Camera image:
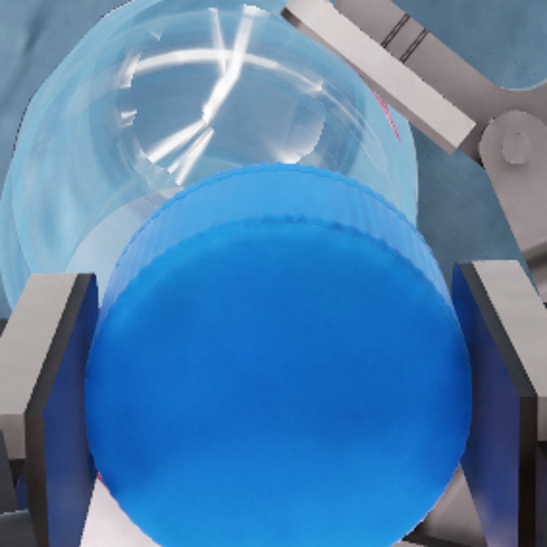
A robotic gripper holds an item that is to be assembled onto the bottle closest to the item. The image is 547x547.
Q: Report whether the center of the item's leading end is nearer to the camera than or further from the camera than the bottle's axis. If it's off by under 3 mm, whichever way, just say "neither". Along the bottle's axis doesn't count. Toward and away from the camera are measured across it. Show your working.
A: Leading end at [276, 330], bottle at [195, 325]
Gap along the axis ≈ 4.0 mm
Pushed straight on, it lands at [276, 319]
Its miss has a component of 8.1 px nearer to the camera
Scale that way ≈ 8.24 px/mm
Offset = 8.1 / 8.24 = 1.0 mm
Final answer: neither

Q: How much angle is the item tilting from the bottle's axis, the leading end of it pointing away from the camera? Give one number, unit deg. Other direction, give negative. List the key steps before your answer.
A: Leading end at [276, 330]
20 mm back along its center line: [279, 408]
If it were straight, that would be at [280, 391]
The difference has a component of 17.1 px further from the camera
At about 9.6 px/mm, that's 17.1 / 9.6 = 1.8 mm
Its back end leans asin(1.8 / 20) = 5° that way, so its leading end points nearer to the camera
Final answer: -5
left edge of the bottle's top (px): [51, 322]
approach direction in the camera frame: [-0.05, -0.07, 1.00]
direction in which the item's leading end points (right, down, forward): [-0.05, -0.16, 0.99]
